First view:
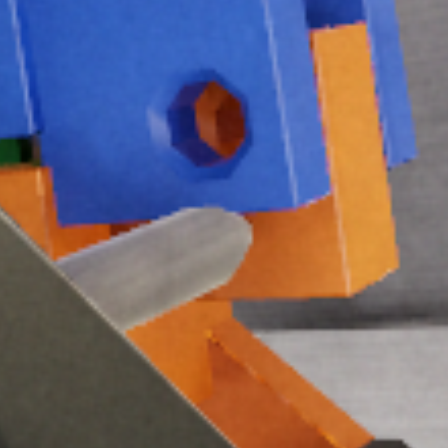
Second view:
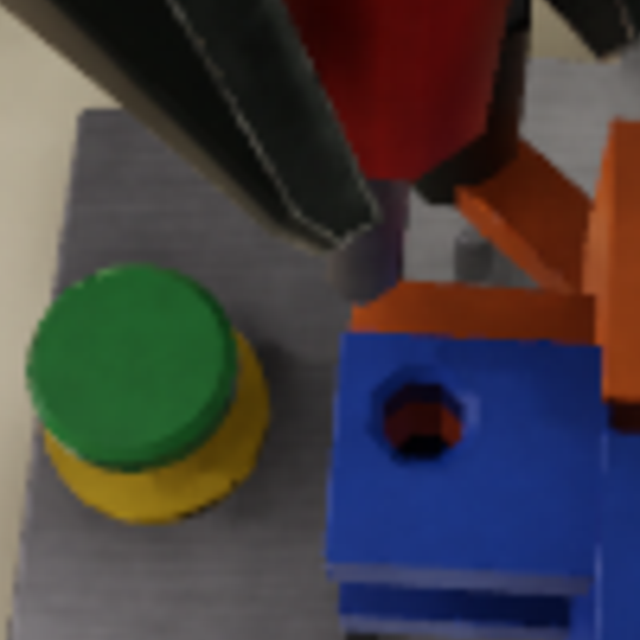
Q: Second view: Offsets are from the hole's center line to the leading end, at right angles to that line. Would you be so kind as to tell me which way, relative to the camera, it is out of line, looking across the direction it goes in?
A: Away from the camera
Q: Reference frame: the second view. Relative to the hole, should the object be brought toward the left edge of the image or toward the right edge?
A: It should be brought toward the right edge.
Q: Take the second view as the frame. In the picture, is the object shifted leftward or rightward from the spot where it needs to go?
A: It's shifted leftward.
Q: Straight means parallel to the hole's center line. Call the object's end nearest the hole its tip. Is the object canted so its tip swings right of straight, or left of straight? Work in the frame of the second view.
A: Left
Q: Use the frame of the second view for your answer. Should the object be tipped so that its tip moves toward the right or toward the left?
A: Its tip should move toward the right.
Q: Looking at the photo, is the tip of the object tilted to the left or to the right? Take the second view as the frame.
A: To the left.
